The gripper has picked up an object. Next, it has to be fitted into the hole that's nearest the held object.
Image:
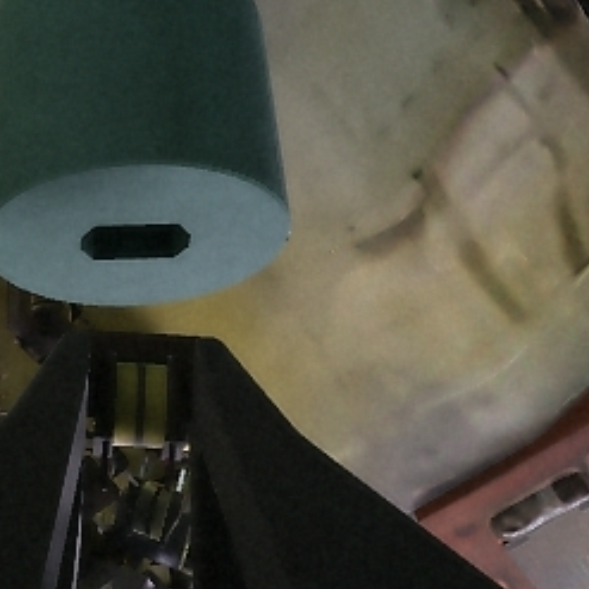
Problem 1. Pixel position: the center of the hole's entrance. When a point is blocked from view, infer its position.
(135, 242)
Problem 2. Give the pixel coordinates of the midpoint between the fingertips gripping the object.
(140, 372)
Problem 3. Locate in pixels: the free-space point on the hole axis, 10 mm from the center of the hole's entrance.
(139, 307)
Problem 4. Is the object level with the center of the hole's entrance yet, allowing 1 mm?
No
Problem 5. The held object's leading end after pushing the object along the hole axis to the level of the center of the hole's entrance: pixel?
(134, 224)
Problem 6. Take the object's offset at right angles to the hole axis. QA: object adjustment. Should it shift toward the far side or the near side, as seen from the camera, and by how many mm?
Far side, 5.4 mm
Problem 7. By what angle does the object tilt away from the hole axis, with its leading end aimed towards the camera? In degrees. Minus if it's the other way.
4
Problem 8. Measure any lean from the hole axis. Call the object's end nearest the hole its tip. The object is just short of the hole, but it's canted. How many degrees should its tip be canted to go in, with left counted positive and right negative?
+5°
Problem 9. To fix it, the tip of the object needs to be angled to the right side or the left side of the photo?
It needs to be angled to the left side.
